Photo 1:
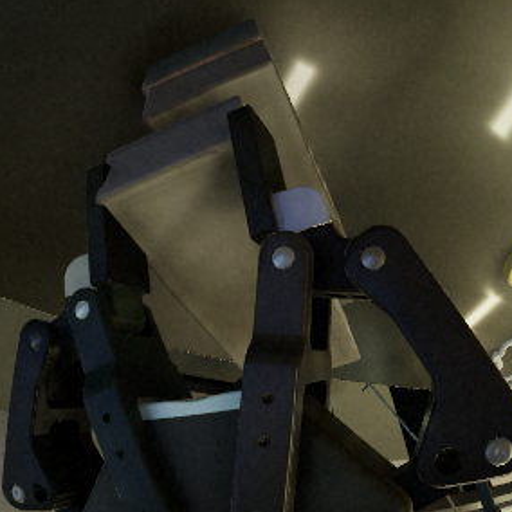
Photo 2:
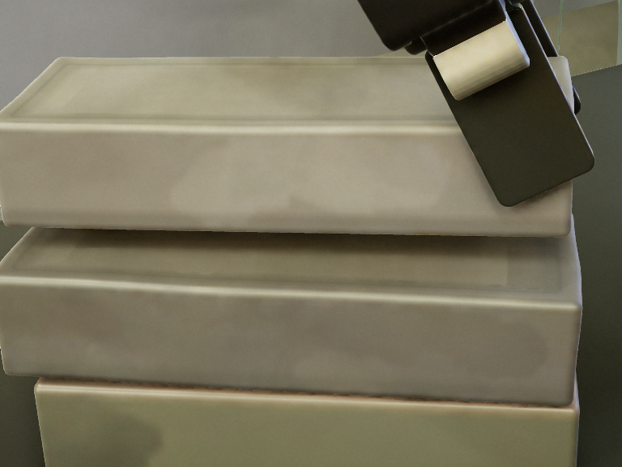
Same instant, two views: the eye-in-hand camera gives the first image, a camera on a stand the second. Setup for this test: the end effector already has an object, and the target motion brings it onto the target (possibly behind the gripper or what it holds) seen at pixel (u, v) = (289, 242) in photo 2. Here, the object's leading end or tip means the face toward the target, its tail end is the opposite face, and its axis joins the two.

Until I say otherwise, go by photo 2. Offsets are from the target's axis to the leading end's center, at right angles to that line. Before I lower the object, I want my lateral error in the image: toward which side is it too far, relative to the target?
The right.
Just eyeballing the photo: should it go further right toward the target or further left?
It should go further left.
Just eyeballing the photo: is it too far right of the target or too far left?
It's too far right.
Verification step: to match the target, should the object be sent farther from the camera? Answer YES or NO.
NO
